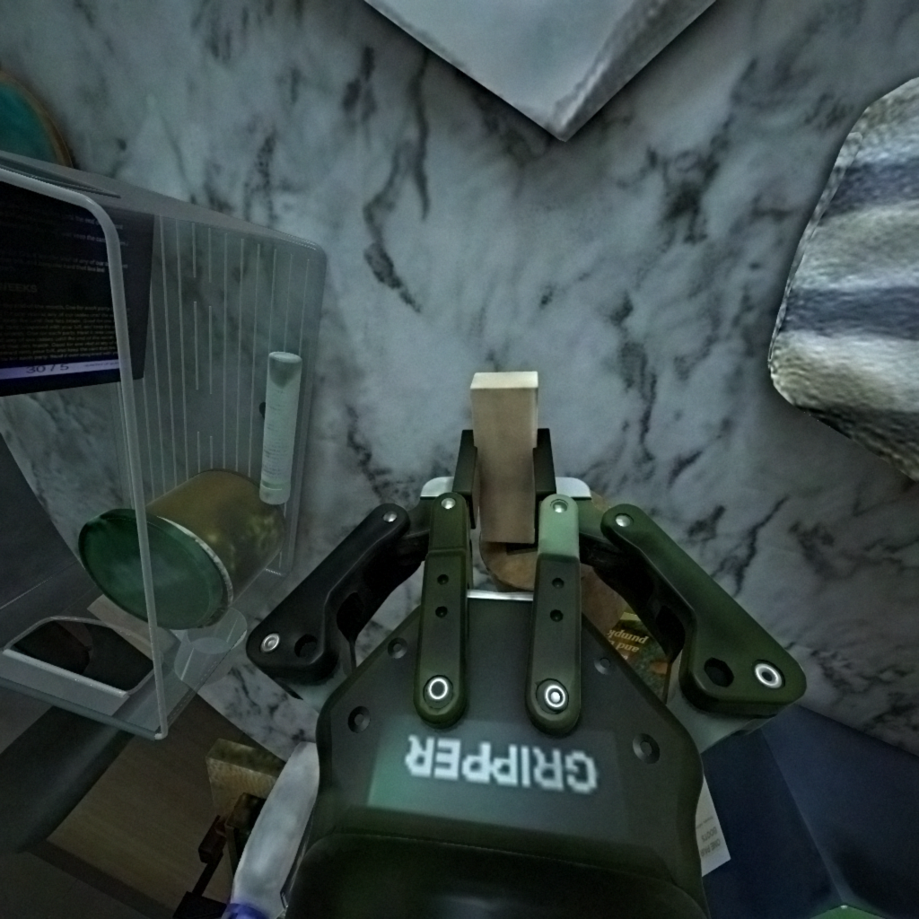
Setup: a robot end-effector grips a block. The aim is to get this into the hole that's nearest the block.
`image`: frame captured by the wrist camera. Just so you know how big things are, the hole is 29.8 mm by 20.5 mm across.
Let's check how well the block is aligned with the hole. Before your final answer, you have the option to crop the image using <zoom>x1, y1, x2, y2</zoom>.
<zoom>340, 290, 650, 600</zoom>
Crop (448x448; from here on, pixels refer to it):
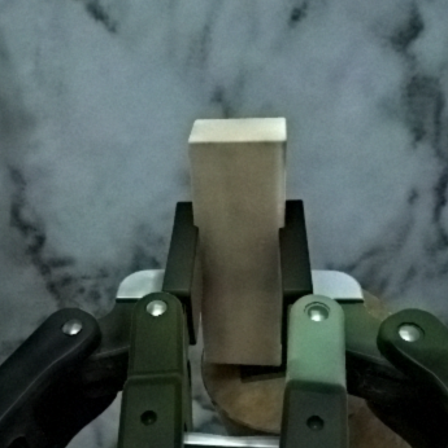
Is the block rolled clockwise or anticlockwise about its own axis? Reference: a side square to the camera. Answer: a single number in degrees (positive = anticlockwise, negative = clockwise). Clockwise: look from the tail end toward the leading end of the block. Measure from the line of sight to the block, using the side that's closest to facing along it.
-3.8
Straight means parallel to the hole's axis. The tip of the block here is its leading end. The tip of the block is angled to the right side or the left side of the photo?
It is angled to the left side.
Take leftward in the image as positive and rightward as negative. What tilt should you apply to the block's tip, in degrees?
-15.2°
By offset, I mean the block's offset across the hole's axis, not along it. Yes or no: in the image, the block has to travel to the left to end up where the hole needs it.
No
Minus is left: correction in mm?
16.2 mm
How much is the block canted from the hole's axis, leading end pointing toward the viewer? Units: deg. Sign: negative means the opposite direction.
1.6
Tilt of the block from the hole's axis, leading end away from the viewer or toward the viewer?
Toward
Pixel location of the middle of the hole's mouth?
[294, 345]
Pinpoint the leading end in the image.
[243, 349]
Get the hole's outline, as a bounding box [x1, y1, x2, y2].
[250, 315, 344, 376]
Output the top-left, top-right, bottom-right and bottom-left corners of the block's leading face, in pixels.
[208, 332], [281, 335], [281, 367], [204, 363]
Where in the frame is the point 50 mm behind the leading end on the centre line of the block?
[240, 218]
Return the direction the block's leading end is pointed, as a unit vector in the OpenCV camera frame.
[0.08, 0.84, 0.54]
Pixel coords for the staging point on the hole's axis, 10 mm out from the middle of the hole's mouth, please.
[287, 324]
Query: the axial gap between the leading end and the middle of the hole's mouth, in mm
5.8 mm
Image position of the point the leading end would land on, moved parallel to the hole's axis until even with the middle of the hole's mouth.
[248, 360]
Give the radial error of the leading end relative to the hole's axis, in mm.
16.2 mm
